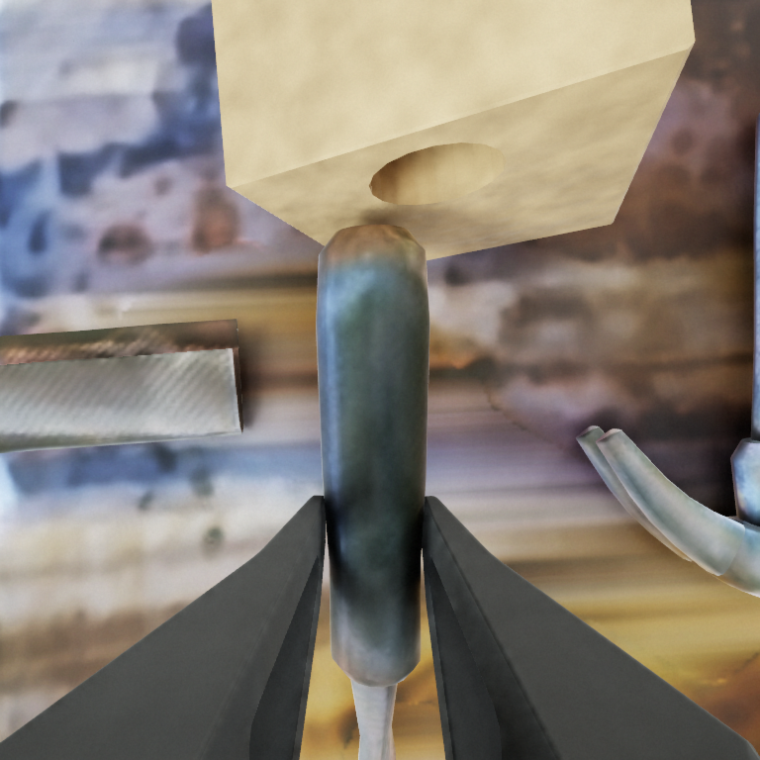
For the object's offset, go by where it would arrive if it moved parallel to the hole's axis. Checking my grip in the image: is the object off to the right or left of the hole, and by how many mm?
Left, 16 mm

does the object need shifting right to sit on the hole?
yes

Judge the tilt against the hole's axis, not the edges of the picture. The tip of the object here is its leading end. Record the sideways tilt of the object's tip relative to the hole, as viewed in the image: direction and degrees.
Right, 5°

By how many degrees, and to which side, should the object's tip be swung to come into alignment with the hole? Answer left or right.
5 degrees, left

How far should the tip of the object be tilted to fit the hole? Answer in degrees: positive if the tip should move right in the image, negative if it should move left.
-5°

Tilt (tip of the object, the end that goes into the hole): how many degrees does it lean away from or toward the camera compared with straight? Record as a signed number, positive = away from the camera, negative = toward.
-5°

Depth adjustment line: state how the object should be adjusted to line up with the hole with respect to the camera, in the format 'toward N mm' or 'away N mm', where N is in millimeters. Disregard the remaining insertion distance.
toward 11 mm
